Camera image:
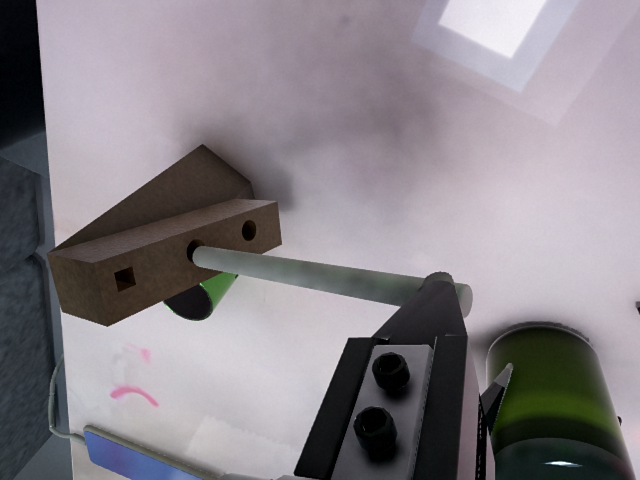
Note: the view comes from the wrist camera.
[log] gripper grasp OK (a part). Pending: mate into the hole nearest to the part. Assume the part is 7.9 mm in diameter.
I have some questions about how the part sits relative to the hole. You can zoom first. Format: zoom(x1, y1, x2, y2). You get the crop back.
zoom(160, 190, 300, 330)
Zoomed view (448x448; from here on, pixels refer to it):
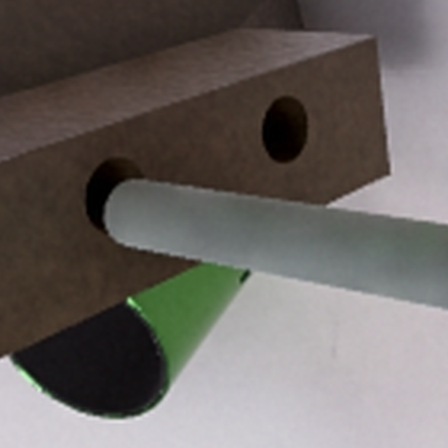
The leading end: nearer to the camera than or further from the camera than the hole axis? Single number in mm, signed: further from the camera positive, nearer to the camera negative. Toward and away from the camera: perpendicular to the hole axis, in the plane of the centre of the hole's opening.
-4.1
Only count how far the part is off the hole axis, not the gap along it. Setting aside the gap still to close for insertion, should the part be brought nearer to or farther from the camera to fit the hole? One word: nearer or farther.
farther
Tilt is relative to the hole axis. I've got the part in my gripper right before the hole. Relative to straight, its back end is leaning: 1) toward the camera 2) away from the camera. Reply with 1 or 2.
1
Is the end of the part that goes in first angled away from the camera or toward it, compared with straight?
away
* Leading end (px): (130, 212)
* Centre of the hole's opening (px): (116, 195)
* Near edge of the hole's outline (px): (85, 191)
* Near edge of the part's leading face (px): (102, 208)
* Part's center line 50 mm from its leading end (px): (433, 264)
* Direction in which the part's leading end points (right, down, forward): [-0.76, -0.07, 0.65]
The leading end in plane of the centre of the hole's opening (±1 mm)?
No
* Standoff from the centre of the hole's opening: 7.4 mm
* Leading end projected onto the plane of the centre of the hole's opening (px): (88, 205)
